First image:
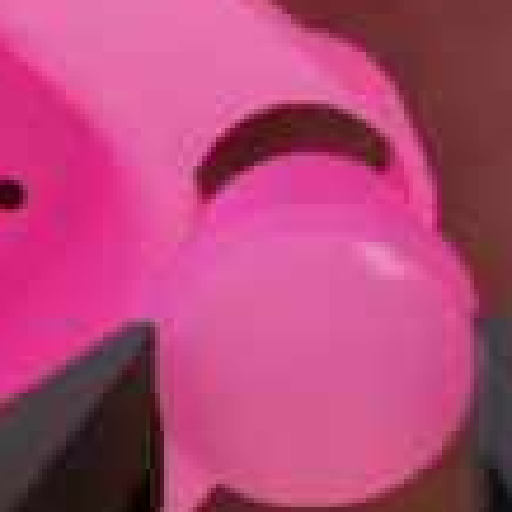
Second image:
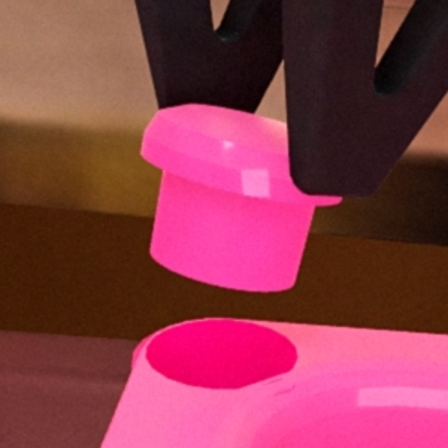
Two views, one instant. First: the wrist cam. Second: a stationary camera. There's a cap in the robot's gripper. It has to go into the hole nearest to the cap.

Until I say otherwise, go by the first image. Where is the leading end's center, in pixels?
x=308, y=258
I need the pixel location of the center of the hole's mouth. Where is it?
x=300, y=217
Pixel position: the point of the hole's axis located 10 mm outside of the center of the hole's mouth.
x=304, y=245
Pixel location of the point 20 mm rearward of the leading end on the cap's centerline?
x=315, y=375
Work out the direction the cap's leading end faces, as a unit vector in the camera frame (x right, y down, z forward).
[-0.06, -0.38, 0.92]
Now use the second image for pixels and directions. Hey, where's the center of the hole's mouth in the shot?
x=222, y=353
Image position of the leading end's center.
x=223, y=265
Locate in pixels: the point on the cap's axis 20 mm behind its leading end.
x=251, y=133
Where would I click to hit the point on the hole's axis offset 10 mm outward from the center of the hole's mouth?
x=224, y=295
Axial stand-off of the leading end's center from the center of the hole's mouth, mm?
15.0 mm
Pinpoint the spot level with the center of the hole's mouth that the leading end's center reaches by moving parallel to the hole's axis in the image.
x=221, y=352
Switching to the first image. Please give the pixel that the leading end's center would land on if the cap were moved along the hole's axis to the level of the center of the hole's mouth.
x=302, y=215
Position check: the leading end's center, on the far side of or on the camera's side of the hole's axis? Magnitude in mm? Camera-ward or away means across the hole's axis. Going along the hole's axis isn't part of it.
Camera's side, 0.1 mm
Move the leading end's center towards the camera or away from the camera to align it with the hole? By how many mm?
Away, 0.1 mm
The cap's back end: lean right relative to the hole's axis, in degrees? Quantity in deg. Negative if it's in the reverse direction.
-2
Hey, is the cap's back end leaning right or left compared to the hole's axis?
Left
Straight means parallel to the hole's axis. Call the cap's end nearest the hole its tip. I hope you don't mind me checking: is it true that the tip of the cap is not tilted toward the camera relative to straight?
No
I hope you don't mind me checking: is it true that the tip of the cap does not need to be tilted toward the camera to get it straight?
Yes
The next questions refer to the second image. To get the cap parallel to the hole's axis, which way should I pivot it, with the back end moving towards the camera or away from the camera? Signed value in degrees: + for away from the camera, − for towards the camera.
-7
